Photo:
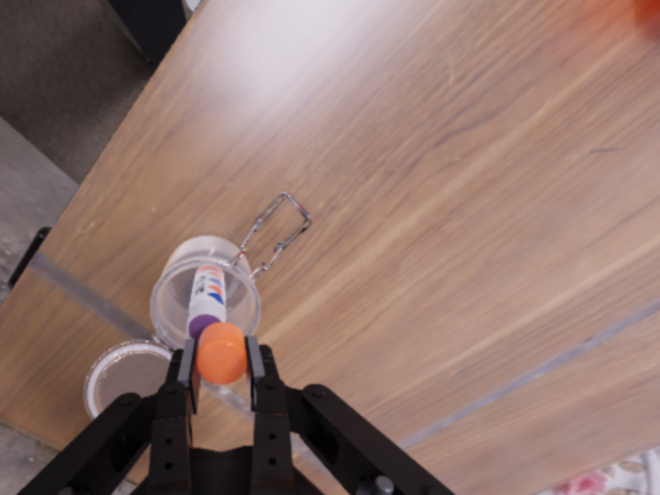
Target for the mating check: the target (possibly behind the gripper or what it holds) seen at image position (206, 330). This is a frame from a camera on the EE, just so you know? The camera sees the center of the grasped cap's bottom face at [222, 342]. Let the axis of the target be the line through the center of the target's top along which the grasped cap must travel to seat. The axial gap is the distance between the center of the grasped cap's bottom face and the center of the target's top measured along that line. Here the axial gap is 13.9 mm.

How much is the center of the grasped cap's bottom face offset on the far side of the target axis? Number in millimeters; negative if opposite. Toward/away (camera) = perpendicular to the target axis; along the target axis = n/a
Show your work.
Leading end at [222, 342], target at [206, 330]
Gap along the axis ≈ 13.9 mm
Pushed straight on, it lands at [221, 330]
Its miss has a component of 0.1 px away from the camera
Scale that way ≈ 1.34 px/mm
Offset = 0.1 / 1.34 = 0.1 mm
=> +0.1
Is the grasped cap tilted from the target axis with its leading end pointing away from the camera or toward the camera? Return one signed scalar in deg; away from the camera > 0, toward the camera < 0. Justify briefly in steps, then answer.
If it were straight, the grasped cap would be seen about 33° from end-on
It's seen about 27° from end-on
Its rear end leans 33 - 27 = 6° toward the camera, so its leading end points away from the camera
=> +6
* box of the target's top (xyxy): [186, 313, 225, 346]
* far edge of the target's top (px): [205, 346]
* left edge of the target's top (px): [186, 329]
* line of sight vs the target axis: 31°
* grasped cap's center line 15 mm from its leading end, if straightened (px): [222, 357]
